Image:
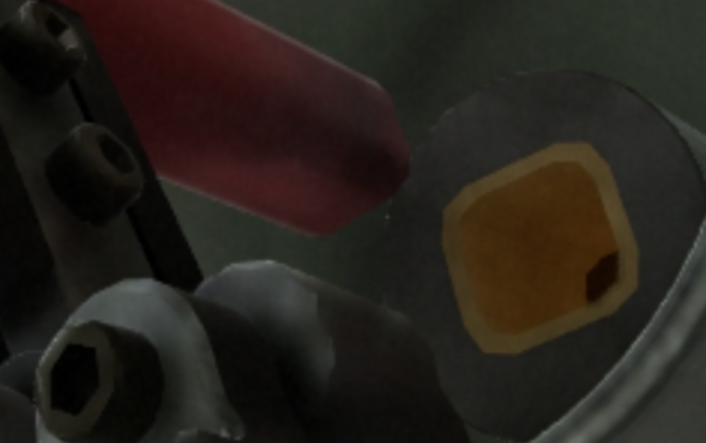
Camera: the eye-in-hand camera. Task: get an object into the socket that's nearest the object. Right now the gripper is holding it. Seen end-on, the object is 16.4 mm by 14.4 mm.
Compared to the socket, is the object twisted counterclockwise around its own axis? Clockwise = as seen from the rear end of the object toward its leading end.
yes
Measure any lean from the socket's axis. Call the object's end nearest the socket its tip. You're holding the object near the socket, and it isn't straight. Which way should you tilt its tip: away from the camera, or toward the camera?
away
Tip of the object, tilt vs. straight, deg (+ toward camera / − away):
2°
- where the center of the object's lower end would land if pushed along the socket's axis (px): (452, 209)
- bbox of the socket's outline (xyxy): [458, 161, 618, 333]
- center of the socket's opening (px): (536, 246)
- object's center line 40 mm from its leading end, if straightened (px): (118, 54)
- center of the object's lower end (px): (343, 158)
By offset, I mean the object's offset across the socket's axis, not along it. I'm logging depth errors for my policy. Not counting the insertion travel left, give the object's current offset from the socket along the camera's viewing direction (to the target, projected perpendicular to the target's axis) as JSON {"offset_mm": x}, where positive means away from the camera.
{"offset_mm": 12.6}
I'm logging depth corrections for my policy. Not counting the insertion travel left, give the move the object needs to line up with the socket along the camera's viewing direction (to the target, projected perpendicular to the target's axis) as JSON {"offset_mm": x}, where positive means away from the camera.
{"offset_mm": -12.6}
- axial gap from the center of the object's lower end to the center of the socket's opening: 24.6 mm
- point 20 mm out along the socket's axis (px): (450, 207)
